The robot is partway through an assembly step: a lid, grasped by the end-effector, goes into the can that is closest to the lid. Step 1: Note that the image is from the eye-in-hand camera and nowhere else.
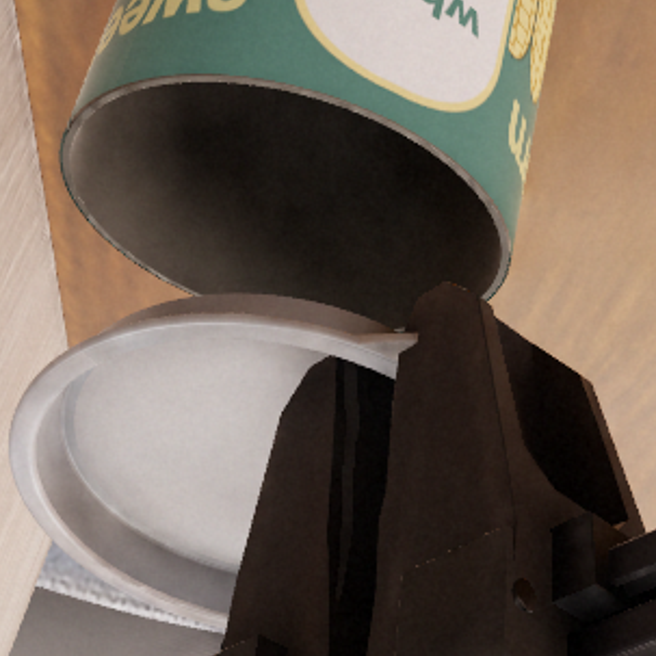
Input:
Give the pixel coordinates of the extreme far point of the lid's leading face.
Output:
(247, 567)
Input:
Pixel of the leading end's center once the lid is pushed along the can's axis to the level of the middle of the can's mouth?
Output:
(333, 246)
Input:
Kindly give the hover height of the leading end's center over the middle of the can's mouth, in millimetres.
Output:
32
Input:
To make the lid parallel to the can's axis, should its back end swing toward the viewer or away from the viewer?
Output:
away
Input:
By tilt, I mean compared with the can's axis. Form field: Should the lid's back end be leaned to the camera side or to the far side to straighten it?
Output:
The back end should be leaned 17° to the far side.
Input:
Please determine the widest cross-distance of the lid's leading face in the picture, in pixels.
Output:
451
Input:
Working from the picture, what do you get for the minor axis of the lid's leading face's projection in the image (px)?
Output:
275
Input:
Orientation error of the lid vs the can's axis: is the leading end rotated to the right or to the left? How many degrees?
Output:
1 degree left
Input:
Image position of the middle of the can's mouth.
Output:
(286, 221)
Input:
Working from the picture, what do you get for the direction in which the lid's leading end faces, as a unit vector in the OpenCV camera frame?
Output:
[0.07, -0.69, 0.72]
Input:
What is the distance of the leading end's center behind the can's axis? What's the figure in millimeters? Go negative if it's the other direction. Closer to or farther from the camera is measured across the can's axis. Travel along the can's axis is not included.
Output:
4
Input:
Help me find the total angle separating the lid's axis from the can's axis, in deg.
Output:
17
